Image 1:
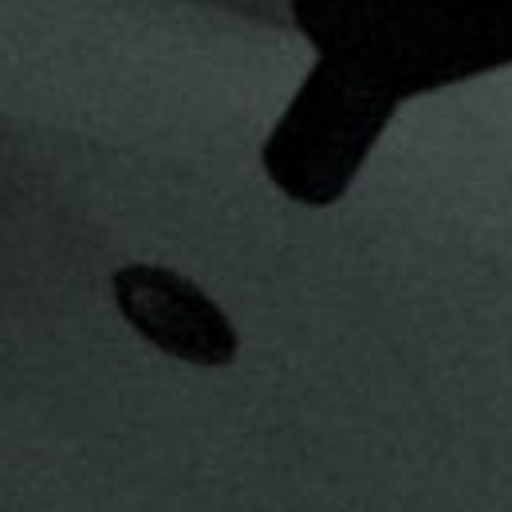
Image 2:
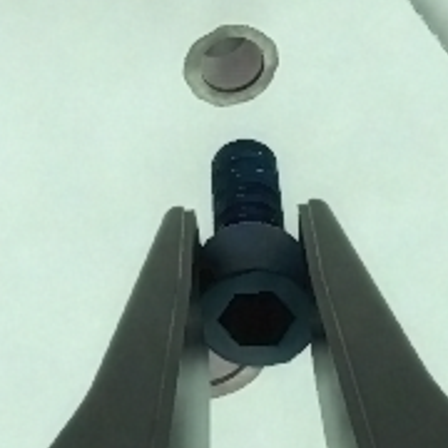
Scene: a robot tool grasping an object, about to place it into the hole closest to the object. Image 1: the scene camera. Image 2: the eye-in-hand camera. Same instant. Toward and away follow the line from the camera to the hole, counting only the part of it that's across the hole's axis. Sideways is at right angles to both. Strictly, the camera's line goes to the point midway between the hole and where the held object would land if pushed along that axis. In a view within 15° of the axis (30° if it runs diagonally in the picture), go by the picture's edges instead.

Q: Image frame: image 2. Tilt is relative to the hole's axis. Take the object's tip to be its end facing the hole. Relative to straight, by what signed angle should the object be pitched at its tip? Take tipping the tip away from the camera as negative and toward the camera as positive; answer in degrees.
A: +5.5°
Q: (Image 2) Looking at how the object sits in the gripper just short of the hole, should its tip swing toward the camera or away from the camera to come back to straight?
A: Its tip should swing 5.5° toward the camera.
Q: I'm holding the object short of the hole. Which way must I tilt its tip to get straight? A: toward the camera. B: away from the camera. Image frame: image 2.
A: A
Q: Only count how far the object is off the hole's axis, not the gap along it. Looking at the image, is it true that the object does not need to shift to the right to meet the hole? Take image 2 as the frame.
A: No
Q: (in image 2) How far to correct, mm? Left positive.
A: -3 mm
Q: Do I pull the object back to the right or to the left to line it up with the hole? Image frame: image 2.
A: right
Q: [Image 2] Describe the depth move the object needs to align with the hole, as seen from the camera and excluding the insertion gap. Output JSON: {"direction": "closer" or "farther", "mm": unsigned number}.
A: {"direction": "closer", "mm": 1}
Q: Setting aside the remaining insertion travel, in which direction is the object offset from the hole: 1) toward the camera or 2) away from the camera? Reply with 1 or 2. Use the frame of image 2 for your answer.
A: 2
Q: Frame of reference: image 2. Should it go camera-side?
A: Yes.
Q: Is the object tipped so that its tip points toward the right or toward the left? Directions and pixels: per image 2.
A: Its tip points toward the right.
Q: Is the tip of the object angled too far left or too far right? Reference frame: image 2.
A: Too far right
